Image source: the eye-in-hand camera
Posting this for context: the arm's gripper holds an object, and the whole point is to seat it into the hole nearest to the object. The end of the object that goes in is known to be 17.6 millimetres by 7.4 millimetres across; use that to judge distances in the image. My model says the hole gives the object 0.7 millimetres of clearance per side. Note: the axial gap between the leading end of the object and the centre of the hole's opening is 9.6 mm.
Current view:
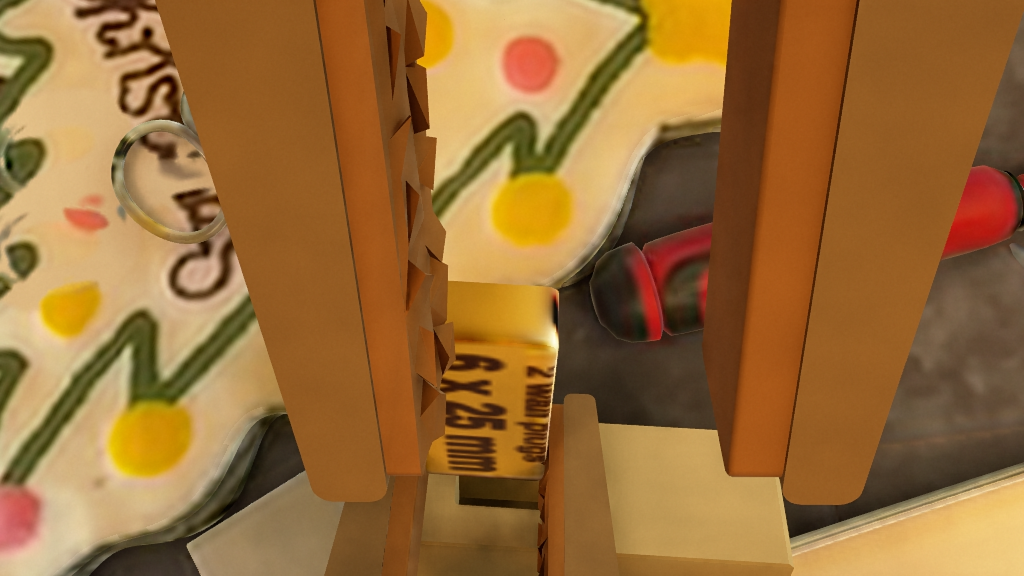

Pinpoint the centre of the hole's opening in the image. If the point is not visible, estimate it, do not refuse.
[517, 483]
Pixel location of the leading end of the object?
[483, 455]
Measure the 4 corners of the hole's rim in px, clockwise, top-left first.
[458, 456], [580, 463], [580, 512], [452, 504]
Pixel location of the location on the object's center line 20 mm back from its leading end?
[483, 397]
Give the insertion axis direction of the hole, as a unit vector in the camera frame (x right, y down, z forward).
[-0.02, 0.72, 0.69]
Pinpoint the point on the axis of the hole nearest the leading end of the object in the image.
[519, 445]
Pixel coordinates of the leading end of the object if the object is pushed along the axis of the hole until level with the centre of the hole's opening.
[483, 493]
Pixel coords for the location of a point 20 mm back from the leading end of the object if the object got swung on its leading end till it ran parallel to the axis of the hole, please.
[483, 362]
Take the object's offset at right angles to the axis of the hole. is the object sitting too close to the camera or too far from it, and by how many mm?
too close to the camera, 2 mm
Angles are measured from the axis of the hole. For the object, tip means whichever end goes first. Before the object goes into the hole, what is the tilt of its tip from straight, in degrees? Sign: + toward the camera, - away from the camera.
-15°
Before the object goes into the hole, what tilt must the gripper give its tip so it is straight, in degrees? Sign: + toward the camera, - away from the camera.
+15°
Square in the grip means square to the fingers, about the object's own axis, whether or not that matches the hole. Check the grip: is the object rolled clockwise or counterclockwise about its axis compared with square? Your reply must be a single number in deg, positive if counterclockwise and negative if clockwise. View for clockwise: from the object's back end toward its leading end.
-1
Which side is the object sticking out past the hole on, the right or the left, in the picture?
left
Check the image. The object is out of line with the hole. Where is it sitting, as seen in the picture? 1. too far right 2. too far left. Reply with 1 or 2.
2
